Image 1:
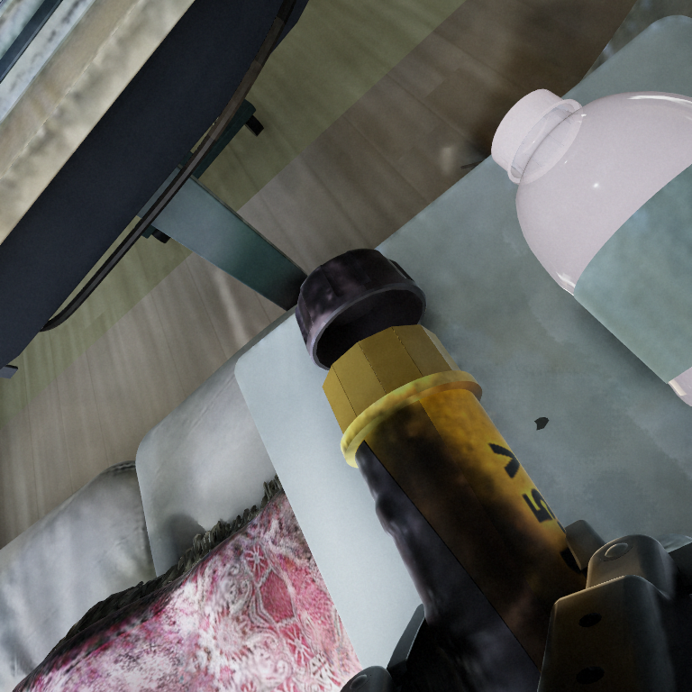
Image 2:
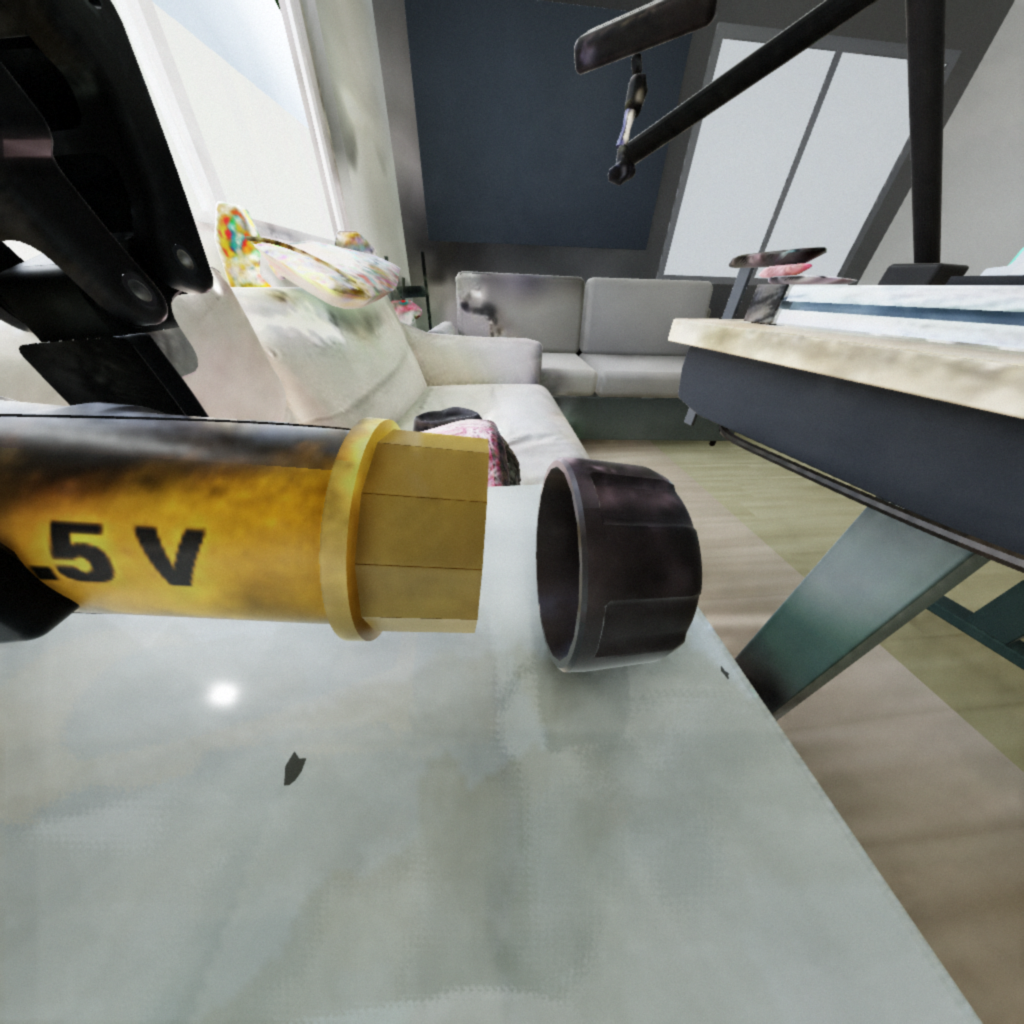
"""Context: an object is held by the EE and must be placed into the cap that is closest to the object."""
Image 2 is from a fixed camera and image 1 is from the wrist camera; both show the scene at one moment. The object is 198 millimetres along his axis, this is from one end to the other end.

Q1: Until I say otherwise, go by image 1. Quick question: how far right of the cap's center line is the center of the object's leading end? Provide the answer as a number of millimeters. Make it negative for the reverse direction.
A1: -3.7
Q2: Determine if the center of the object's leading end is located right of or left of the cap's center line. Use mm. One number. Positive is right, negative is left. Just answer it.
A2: -3.7
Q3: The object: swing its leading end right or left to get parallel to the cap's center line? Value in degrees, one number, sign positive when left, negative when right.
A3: 1
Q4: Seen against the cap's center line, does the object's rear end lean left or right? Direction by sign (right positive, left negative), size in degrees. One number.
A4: -1
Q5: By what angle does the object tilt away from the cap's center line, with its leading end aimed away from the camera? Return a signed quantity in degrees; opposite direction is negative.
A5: 4
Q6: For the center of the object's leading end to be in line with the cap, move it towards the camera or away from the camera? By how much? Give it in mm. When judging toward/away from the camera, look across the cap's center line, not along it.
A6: Away, 5.6 mm
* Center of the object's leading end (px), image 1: (380, 368)
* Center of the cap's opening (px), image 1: (371, 332)
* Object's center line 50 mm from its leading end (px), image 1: (454, 498)
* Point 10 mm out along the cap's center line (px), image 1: (382, 352)
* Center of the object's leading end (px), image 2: (480, 533)
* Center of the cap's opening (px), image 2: (551, 559)
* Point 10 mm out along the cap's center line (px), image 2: (513, 559)
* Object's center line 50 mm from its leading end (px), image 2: (260, 520)
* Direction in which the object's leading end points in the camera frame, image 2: [0.99, 0.07, 0.13]
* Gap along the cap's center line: 18.3 mm
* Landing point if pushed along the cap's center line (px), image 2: (553, 534)
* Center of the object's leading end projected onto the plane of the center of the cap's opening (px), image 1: (359, 331)
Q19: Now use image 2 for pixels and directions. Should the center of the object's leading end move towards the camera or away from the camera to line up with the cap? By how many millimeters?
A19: Away, 2.2 mm
